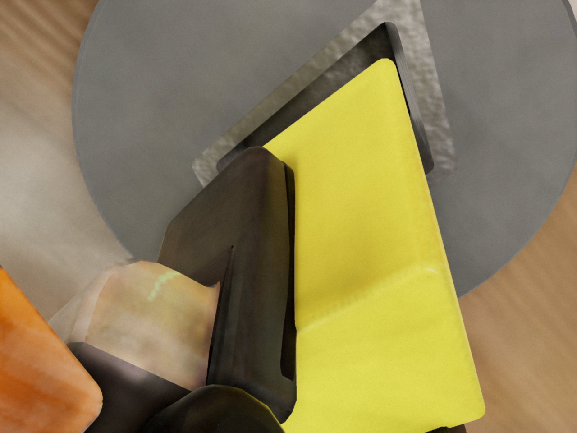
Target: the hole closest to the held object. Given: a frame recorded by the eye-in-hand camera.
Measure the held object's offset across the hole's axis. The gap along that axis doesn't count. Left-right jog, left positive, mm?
-1.9 mm
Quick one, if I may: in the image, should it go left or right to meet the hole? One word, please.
right
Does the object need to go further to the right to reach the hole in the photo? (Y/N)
Y
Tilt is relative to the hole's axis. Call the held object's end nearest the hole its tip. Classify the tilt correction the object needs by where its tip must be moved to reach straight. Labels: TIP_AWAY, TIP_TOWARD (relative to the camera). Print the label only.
TIP_AWAY
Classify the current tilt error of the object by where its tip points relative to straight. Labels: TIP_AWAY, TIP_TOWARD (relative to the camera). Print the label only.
TIP_TOWARD
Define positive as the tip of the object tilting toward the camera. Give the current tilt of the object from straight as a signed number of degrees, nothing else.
7
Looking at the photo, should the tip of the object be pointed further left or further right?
It should be pointed further left.
